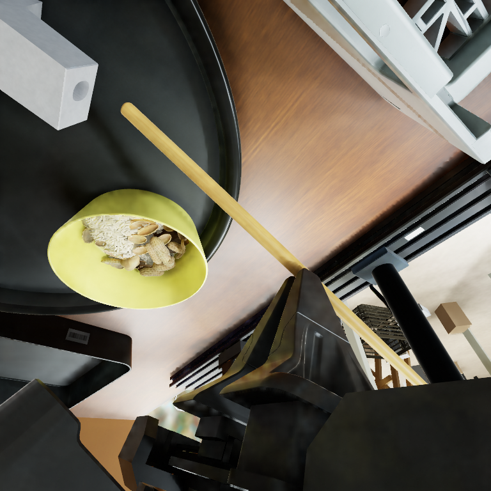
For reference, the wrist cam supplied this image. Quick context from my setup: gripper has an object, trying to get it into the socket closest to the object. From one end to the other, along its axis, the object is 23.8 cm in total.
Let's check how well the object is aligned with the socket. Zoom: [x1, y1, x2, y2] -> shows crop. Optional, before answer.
[40, 30, 190, 180]
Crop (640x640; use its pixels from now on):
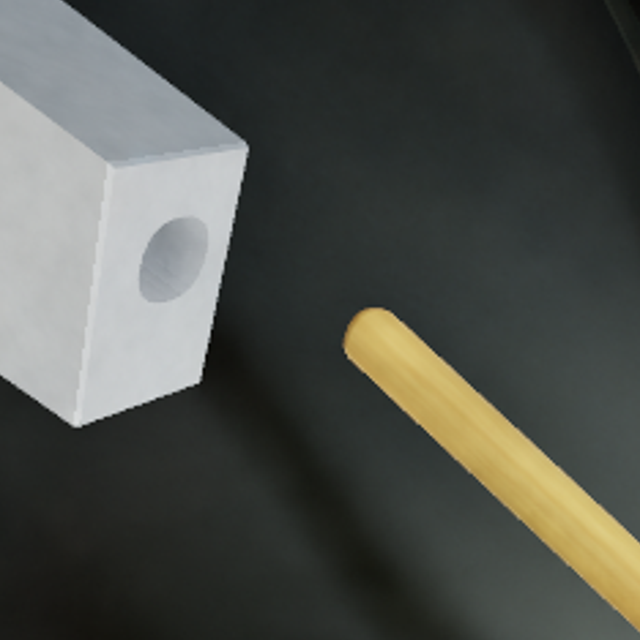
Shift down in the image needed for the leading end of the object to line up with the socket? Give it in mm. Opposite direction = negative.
7
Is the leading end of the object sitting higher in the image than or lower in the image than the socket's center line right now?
higher
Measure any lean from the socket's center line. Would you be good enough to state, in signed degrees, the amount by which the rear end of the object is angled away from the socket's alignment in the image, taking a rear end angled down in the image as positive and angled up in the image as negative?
+6°
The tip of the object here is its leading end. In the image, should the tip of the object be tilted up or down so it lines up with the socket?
down
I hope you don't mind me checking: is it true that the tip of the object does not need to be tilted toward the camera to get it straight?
No
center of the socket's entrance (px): (174, 260)
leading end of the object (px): (362, 328)
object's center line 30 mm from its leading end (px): (554, 508)
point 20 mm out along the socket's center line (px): (329, 375)
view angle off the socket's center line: 61 degrees
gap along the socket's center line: 20 mm
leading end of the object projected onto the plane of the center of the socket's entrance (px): (208, 211)
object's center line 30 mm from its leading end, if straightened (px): (579, 492)
